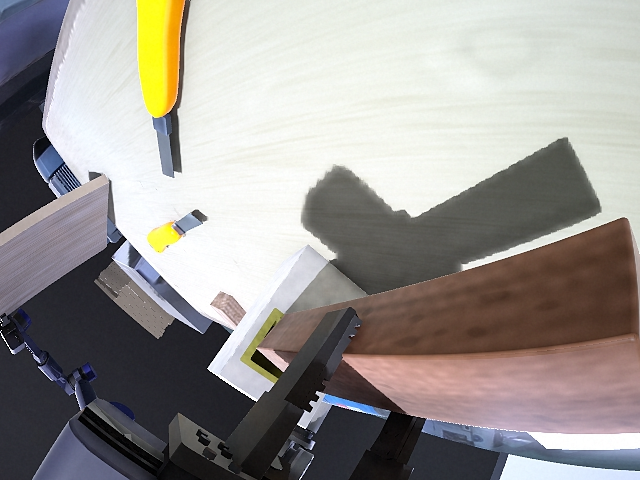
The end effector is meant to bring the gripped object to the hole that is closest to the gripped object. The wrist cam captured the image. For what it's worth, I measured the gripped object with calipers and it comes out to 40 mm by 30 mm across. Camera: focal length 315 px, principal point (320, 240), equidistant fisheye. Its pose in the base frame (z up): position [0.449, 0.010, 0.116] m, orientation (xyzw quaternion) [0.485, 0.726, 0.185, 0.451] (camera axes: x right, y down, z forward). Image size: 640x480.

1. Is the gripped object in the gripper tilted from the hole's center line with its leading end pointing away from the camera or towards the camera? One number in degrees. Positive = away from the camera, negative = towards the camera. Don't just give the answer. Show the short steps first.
Leading end at (292, 350)
50 mm back along its center line: (328, 353)
If it were straight, that would be at (329, 350)
The difference has a component of 1.2 px towards the camera
At about 1.69 px/mm, that's 1.2 / 1.69 = 0.7 mm
Its back end leans asin(0.7 / 50) = 1° that way, so its leading end points away from the camera
Final answer: 1
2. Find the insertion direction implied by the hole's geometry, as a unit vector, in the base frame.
[0.92, -0.40, 0.00]
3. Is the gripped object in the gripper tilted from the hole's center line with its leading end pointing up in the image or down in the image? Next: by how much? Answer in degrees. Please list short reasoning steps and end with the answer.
Leading end at (292, 350)
50 mm back along its center line: (328, 353)
If it were straight, that would be at (329, 350)
The difference has a component of 2.4 px down in the image
At about 1.9 px/mm, that's 2.4 / 1.9 = 1.3 mm
Its back end leans asin(1.3 / 50) = 1° that way, so its leading end points up in the image
Final answer: Up, 1°
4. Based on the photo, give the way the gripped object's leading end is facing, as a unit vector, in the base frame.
[0.91, -0.40, -0.03]
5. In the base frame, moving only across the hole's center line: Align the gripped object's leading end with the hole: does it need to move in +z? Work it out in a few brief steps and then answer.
Move down in the image ≈ 4.1 mm, along [0.21, 0.47, 0.86]
Move away from the camera ≈ 0.4 mm, along [0.35, 0.78, -0.52]
z: 4.1 × 0.86 + 0.4 × -0.52 = 3.3 mm
Final answer: Yes
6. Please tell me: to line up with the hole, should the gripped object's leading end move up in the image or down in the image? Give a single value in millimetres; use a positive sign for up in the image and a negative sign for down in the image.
-4.1
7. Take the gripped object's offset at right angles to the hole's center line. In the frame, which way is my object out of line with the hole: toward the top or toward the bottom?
top
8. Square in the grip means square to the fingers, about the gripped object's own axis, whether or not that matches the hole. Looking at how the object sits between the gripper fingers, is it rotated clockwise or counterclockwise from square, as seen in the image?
Clockwise
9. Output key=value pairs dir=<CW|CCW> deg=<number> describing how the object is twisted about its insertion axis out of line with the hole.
dir=CW deg=7
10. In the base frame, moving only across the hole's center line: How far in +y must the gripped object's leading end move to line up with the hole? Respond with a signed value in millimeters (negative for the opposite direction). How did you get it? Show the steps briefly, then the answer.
Move down in the image ≈ 4.1 mm, along [0.21, 0.47, 0.86]
Move away from the camera ≈ 0.4 mm, along [0.35, 0.78, -0.52]
y: 4.1 × 0.47 + 0.4 × 0.78 = 2.2 mm
Final answer: 2.2
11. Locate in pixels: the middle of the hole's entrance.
(290, 356)
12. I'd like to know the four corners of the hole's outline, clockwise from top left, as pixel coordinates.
(277, 316), (327, 352), (303, 394), (249, 359)
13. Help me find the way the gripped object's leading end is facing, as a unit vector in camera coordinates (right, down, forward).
[-0.45, 0.28, 0.85]
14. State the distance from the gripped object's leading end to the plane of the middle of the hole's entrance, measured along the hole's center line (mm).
3.3 mm
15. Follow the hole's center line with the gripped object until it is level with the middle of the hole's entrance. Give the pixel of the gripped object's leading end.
(290, 350)
